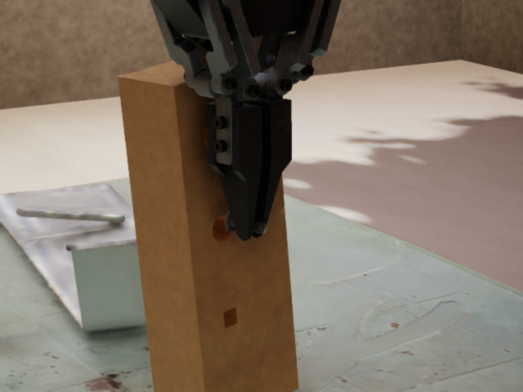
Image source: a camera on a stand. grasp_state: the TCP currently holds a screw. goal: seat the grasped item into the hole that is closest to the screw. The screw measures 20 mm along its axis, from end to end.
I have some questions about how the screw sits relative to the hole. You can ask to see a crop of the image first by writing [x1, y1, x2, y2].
[180, 170, 280, 270]
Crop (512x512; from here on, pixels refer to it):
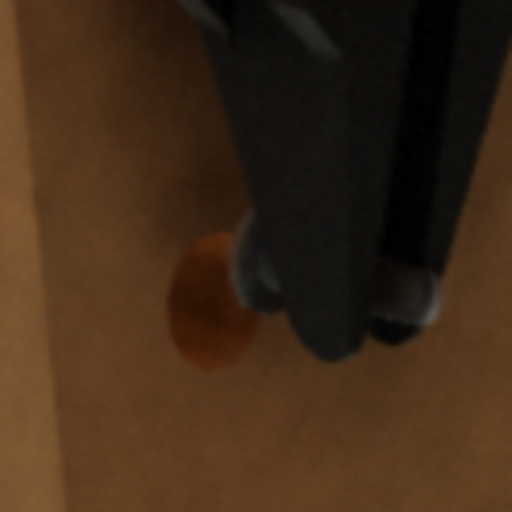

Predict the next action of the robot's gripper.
Shift the screw 5 mm down in the image and 2 mm away from the camera. Then push it straight in.

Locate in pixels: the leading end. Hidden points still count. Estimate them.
(252, 254)

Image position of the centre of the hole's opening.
(215, 301)

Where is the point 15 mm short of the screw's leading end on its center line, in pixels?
(375, 286)

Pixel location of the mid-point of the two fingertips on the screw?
(360, 370)

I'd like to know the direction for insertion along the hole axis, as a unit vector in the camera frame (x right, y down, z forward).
[-0.70, -0.17, 0.69]

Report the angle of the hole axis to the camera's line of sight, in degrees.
45.2 deg

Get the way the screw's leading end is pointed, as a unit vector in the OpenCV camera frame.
[-0.70, -0.17, 0.69]

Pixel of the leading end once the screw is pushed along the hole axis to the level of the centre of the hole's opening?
(212, 244)

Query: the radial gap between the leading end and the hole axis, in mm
5 mm
